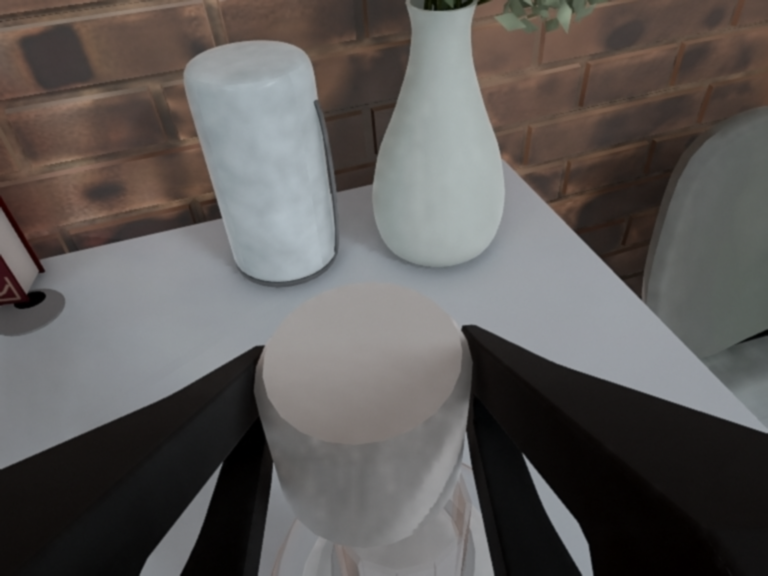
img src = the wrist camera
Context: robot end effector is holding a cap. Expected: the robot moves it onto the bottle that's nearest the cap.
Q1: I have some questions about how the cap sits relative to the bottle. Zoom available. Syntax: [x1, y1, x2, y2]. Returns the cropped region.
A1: [180, 246, 510, 576]
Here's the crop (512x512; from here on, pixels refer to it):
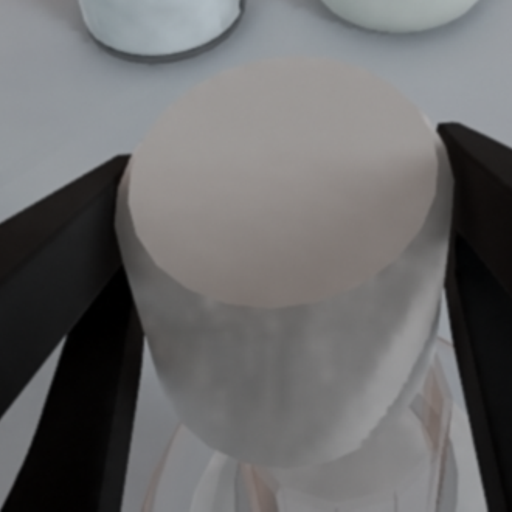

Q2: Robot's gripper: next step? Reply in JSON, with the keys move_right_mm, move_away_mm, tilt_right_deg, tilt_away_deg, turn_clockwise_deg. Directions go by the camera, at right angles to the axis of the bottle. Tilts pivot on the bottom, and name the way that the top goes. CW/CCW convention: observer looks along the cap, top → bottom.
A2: {"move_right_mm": 4.9, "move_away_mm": 0.4, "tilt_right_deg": -1, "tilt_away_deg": 1, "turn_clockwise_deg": 0}
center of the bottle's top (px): [340, 396]
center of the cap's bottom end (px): [296, 316]
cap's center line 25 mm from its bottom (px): [285, 193]
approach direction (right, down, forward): [0.05, 0.74, 0.67]
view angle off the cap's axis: 31 deg
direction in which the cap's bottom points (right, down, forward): [0.03, 0.73, 0.69]
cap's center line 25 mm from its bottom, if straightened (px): [281, 190]
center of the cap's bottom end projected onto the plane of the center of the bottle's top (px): [306, 402]
